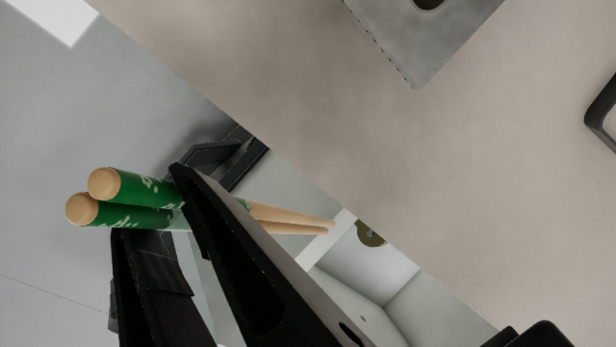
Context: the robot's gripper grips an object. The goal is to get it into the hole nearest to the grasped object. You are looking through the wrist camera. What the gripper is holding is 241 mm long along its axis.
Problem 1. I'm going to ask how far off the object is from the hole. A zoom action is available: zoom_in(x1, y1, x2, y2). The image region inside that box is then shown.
zoom_in(290, 170, 410, 290)
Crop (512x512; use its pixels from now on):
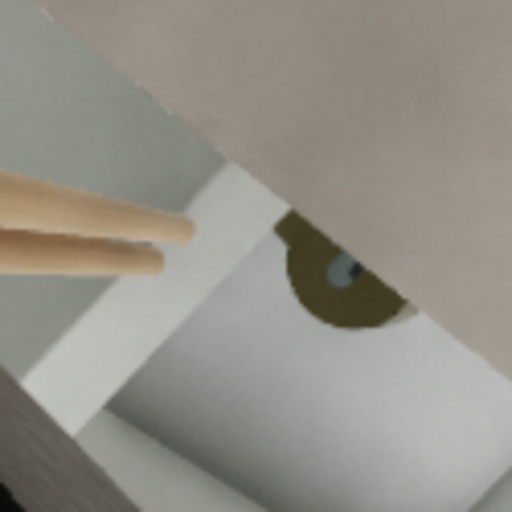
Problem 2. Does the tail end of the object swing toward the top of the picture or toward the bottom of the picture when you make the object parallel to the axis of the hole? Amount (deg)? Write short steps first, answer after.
Leading end at (167, 246)
50 mm back along its center line: (96, 236)
If it were straight, that would be at (74, 240)
The difference has a component of 3.6 px toward the top of the picture
At about 7.04 px/mm, that's 3.6 / 7.04 = 0.5 mm
Its tail end leans asin(0.5 / 50) = 1° that way, so its leading end points toward the bottom of the picture
=> 1° down
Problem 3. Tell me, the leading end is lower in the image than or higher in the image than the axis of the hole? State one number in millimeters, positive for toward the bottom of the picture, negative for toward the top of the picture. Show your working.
Leading end at (167, 246), hole at (351, 262)
Gap along the axis ≈ 129.7 mm
Pushed straight in, it lands at (316, 255)
Its miss has a component of 6.9 px toward the top of the picture
Scale that way ≈ 4.37 px/mm
Offset = 6.9 / 4.37 = 1.6 mm
=> -1.6
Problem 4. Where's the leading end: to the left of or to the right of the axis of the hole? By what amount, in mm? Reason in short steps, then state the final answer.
Leading end at (167, 246), hole at (351, 262)
Gap along the axis ≈ 129.7 mm
Pushed straight in, it lands at (316, 255)
Its miss has a component of 35.5 px to the left
Scale that way ≈ 4.3 px/mm
Offset = 35.5 / 4.3 = 8.3 mm
=> 8.3 mm left
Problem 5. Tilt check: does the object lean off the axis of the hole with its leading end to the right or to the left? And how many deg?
4° left
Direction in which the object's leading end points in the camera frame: [0.25, 0.14, 0.96]
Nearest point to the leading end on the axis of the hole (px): (215, 255)
